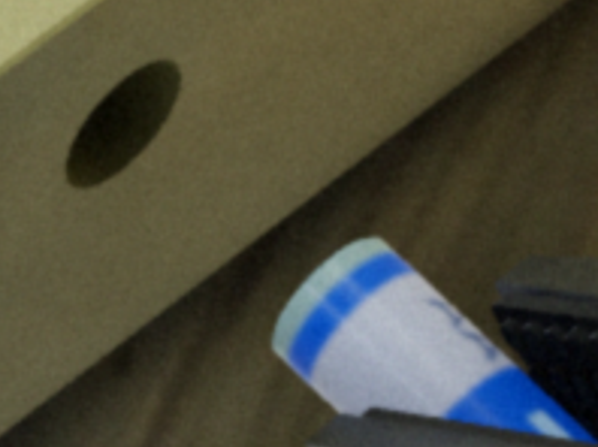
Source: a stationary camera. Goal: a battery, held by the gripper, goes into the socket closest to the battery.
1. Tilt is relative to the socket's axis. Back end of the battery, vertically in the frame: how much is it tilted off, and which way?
2.5°, down
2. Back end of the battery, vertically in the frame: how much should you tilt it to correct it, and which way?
2.5°, up
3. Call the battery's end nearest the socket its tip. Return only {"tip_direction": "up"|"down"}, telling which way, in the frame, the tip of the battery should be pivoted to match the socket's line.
{"tip_direction": "down"}
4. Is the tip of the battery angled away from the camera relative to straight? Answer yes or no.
no
